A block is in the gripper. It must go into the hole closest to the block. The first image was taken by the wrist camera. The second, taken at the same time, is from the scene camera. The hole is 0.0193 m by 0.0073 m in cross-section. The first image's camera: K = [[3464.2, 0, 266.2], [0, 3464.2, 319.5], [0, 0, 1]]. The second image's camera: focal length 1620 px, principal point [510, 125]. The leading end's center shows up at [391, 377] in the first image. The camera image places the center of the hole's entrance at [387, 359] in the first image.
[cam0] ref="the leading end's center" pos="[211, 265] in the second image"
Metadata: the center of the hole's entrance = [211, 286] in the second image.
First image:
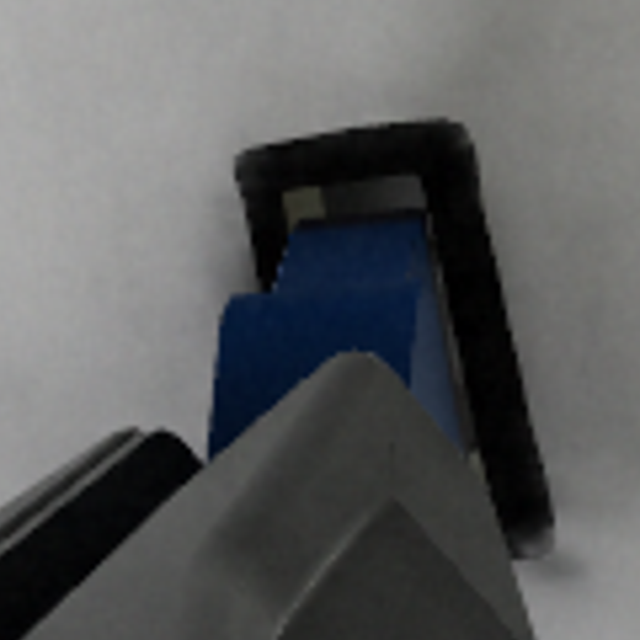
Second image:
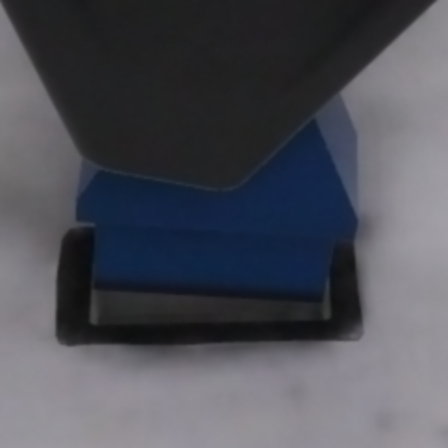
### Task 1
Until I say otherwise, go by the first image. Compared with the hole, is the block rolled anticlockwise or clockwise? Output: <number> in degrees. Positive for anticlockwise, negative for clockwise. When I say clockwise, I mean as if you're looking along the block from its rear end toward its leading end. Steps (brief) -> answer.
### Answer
Across its leading end, its midline runs from [328, 382] to [454, 372]
Matched to the hole, that would run from [328, 385] to [453, 369]
So it's rolled about 3° clockwise
Answer: -3

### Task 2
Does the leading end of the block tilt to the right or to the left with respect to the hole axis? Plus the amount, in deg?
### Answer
left, 2°

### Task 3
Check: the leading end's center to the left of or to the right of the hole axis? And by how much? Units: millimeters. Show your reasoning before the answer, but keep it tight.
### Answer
Leading end at [391, 377], hole at [387, 359]
Gap along the axis ≈ 2.2 mm
Pushed straight in, it lands at [397, 358]
Its miss has a component of 8.8 px to the right
Scale that way ≈ 20.26 px/mm
Offset = 8.8 / 20.26 = 0.4 mm
Answer: right, 0.4 mm

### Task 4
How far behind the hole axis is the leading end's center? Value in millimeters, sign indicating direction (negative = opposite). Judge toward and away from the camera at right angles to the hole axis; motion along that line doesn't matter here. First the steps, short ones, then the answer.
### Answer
The first image: leading end at [391, 377], hole at [387, 359]
The second image: leading end at [211, 265], hole at [211, 286]
Let g be the gap along the axis, d the offset away from the first image's camera, and s the offset to the right in the first image
s ≈ 0.4 mm
In the first image it looks 0.7 mm out along the axis: 0.45 g + 0.89 d = 0.7
In the second image it looks 1.7 mm out along the axis: 0.6 g - 0.39 d + 0.7 s = 1.7
Solving: g = 2.2 mm, d = -0.3 mm
Answer: -0.3

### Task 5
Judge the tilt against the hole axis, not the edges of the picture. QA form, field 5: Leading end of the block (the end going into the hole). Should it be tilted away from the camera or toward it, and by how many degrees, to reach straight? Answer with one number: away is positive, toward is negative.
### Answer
3°

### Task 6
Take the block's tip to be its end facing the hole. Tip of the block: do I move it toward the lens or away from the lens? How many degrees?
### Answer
Away from the lens, 3°
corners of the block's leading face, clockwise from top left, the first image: [295, 218], [424, 206], [482, 529], [358, 538]
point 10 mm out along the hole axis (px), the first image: [356, 450]
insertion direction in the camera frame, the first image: [0.18, -0.41, 0.89]
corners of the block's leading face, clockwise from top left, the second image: [100, 227], [323, 242], [322, 303], [93, 289]
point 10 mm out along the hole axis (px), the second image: [211, 209]
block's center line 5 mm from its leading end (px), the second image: [215, 226]
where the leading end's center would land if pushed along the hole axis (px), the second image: [211, 281]

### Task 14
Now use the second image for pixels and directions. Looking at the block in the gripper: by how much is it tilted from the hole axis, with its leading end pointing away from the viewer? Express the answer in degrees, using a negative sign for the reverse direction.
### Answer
0
